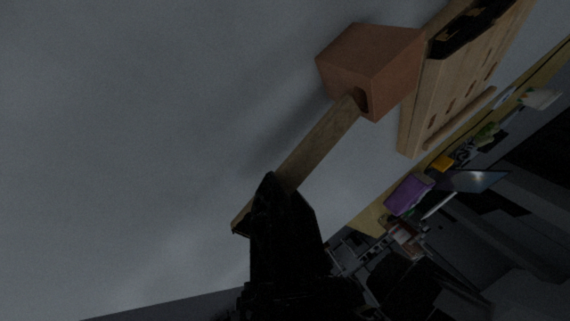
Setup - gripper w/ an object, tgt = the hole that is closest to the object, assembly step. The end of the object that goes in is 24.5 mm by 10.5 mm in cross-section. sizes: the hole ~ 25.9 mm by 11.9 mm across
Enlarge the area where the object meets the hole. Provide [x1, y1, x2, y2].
[260, 60, 390, 190]
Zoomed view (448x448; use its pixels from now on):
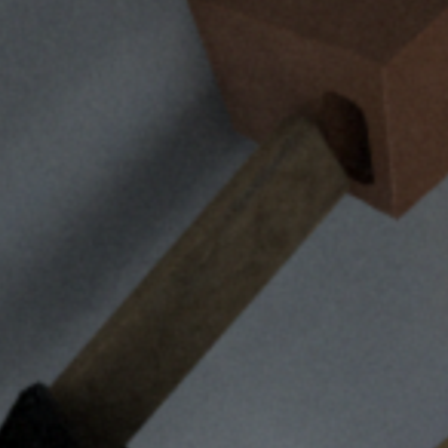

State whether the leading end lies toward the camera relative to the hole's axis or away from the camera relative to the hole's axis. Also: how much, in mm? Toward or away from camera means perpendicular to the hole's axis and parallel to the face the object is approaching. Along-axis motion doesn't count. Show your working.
Leading end at (319, 151), hole at (348, 141)
Gap along the axis ≈ 1.2 mm
Pushed straight in, it lands at (323, 148)
Its miss has a component of 23.1 px away from the camera
Scale that way ≈ 2.15 px/mm
Offset = 23.1 / 2.15 = 10.7 mm
Final answer: Away, 10.7 mm

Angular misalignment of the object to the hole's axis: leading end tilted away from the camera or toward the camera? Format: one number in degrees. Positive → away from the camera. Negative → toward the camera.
2

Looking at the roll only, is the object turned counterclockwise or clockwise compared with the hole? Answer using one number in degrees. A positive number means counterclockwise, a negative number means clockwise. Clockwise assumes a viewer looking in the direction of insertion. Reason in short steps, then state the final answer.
Across its leading end, its midline runs from (294, 112) to (342, 187)
Matched to the hole, that would run from (309, 114) to (328, 183)
So it's rolled about 20° counterclockwise
Final answer: 20

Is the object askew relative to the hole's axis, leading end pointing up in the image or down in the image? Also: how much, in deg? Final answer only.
Up, 7°

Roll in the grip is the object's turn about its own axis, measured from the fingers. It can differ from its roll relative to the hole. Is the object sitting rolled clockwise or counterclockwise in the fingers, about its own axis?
Counterclockwise
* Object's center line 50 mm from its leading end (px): (180, 311)
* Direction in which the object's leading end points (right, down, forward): [0.66, -0.75, -0.02]
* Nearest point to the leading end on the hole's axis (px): (344, 145)
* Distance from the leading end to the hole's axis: 11.1 mm
